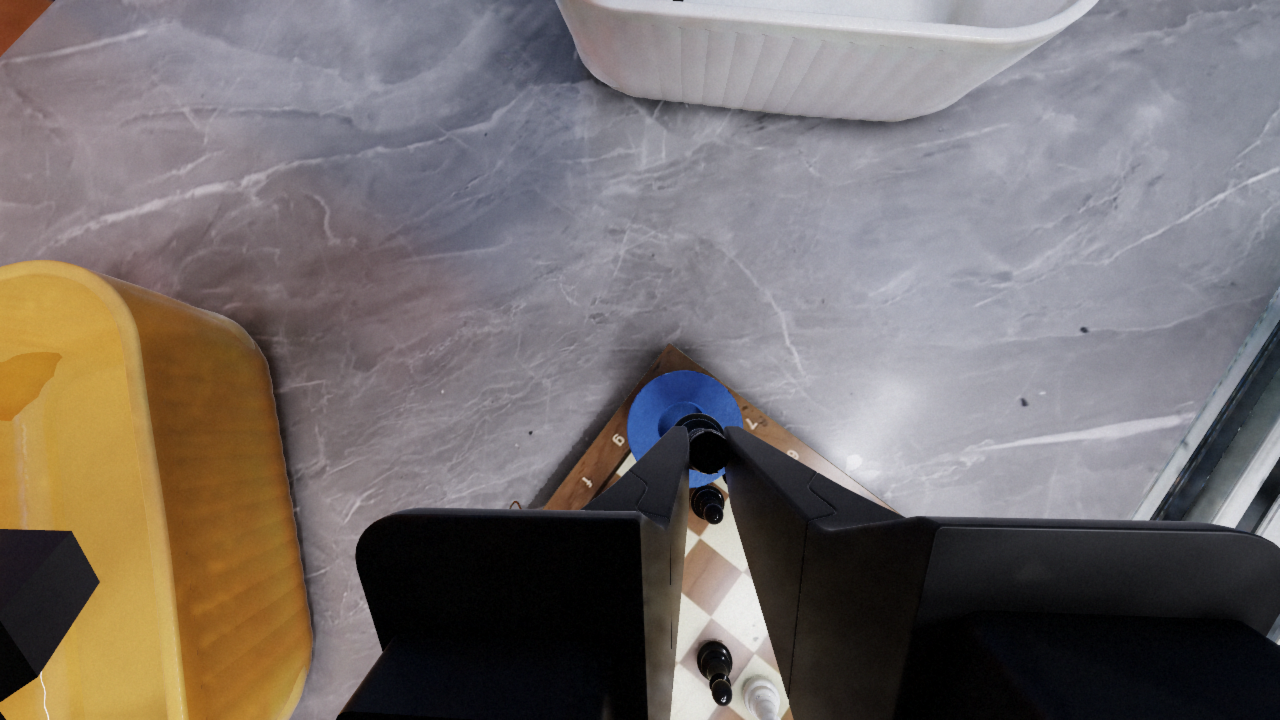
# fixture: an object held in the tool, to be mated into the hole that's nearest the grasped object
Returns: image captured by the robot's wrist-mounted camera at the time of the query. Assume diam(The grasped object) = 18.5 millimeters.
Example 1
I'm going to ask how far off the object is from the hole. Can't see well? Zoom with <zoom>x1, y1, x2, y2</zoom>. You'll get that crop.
<zoom>630, 390, 750, 510</zoom>
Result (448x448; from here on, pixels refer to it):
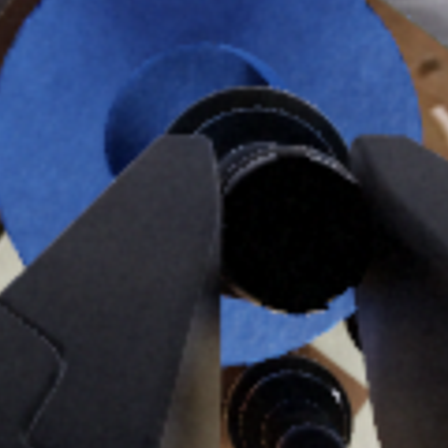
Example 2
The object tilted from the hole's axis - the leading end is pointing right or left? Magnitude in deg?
Right, 0.3°
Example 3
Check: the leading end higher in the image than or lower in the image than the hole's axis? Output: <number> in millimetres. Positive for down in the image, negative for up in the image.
+2.3
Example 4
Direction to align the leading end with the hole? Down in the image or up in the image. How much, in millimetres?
Up, 2.3 mm
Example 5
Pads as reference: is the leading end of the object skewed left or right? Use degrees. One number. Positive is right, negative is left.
-2.3
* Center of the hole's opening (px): (204, 143)
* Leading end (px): (250, 190)
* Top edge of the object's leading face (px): (248, 85)
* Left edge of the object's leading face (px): (146, 189)
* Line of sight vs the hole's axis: 6.2°
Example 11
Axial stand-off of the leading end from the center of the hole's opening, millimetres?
Can't tell exactly when looking along the axis: roughly 18 to 34 mm. A look from the side would help.
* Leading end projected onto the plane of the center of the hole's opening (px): (223, 165)
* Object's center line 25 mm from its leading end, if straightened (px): (290, 228)
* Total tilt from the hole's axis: 0.3°
